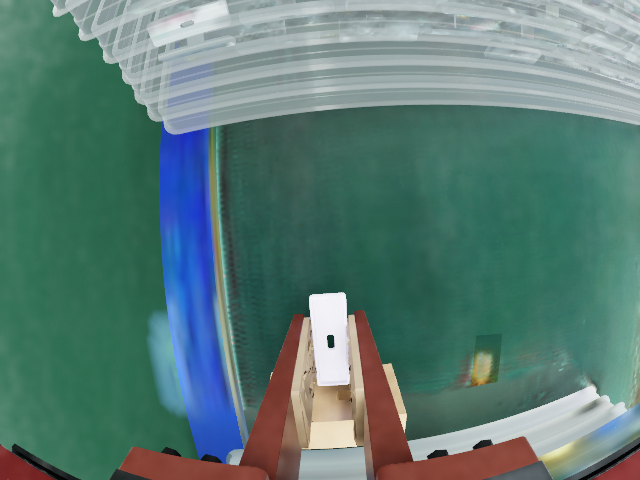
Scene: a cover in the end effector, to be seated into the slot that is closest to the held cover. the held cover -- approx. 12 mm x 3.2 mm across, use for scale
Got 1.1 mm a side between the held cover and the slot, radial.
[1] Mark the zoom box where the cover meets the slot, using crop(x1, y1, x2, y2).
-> crop(260, 280, 410, 430)
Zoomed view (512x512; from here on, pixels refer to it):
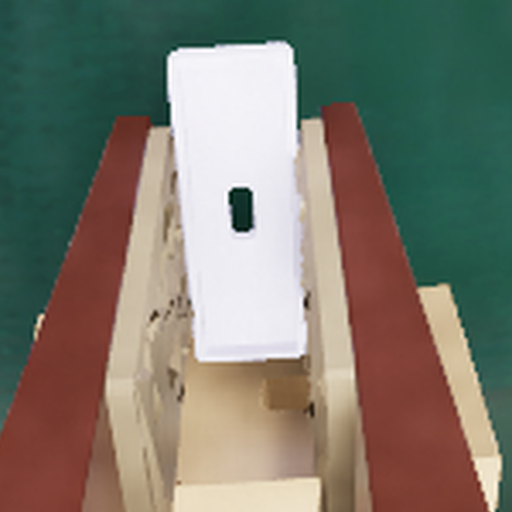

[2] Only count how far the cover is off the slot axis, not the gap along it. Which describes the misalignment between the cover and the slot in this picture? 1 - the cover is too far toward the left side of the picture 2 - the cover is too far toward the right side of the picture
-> 1

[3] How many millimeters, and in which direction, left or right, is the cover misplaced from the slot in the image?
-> 7.7 mm, left
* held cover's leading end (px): (252, 352)
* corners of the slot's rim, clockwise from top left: (260, 378), (384, 367), (390, 399), (262, 411)
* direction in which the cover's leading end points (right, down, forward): [0.08, 0.98, 0.19]
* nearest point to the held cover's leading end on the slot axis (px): (323, 345)
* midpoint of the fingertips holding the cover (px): (242, 212)
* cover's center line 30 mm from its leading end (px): (233, 107)
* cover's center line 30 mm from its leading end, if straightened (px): (230, 118)

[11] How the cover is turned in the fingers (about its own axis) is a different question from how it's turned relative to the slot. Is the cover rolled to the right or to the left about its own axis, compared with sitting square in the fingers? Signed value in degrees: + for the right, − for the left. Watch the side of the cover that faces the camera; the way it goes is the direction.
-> 1
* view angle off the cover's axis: 53°
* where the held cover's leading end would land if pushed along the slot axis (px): (256, 396)

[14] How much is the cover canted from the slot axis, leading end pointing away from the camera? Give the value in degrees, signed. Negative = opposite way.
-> -5

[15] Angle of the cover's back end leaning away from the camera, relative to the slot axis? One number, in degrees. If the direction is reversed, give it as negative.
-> 5
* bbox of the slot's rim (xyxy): [260, 367, 390, 411]
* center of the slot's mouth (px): (324, 389)
